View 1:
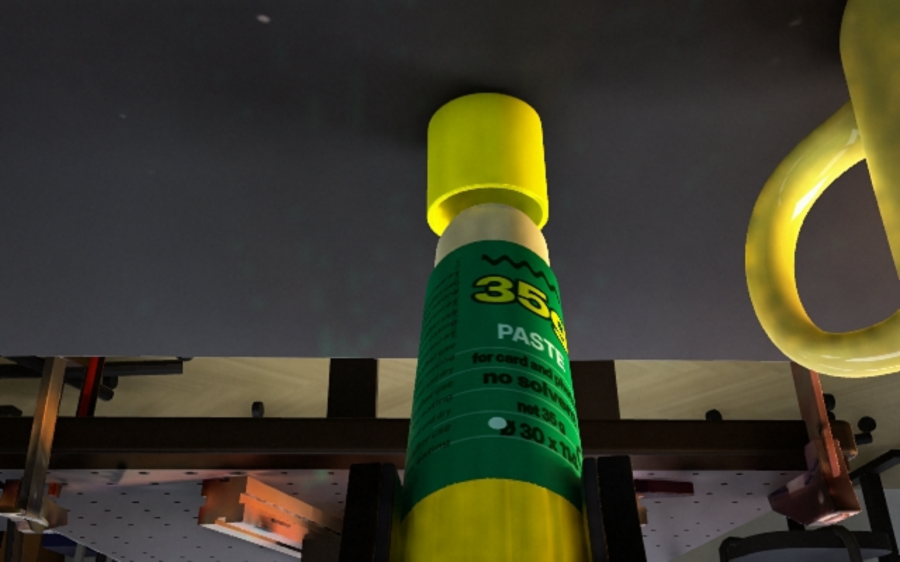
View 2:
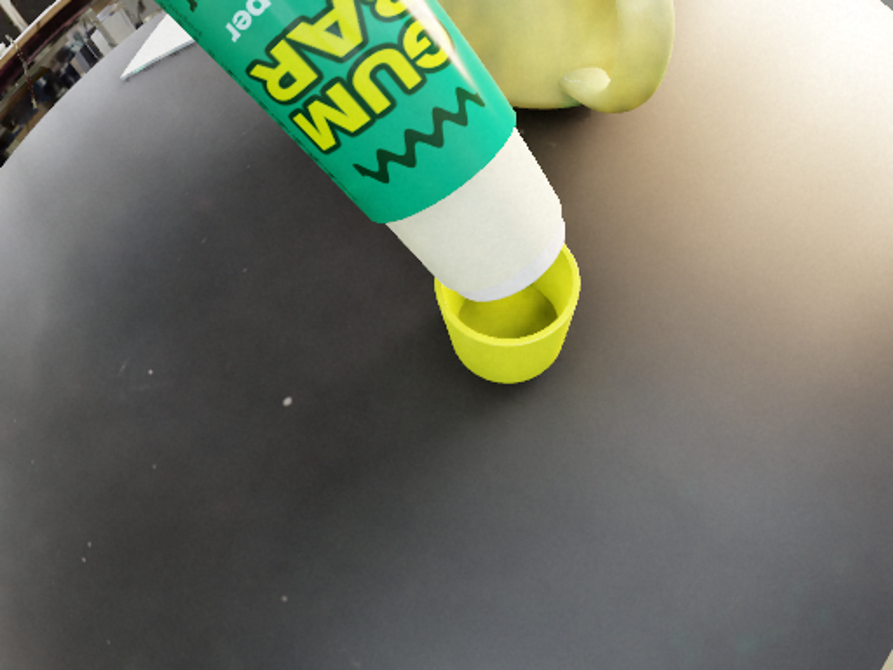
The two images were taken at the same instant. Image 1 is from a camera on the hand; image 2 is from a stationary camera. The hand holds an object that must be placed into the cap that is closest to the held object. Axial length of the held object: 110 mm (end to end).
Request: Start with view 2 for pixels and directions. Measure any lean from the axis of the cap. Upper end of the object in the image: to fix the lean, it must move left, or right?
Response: right

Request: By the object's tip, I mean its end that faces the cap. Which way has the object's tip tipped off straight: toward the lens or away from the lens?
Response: Toward the lens, by 16°.

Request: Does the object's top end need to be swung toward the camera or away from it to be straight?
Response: The top end needs to be swung toward the camera.

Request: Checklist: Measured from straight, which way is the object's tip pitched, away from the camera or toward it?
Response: The tip is pitched 16° toward the camera.

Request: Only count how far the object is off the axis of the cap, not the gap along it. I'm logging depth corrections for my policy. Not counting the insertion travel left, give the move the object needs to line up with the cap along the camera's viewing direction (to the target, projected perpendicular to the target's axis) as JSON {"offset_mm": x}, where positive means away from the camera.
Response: {"offset_mm": -0.7}

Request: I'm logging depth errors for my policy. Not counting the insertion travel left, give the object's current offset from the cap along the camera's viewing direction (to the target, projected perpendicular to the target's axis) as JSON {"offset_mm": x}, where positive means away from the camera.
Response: {"offset_mm": 0.7}
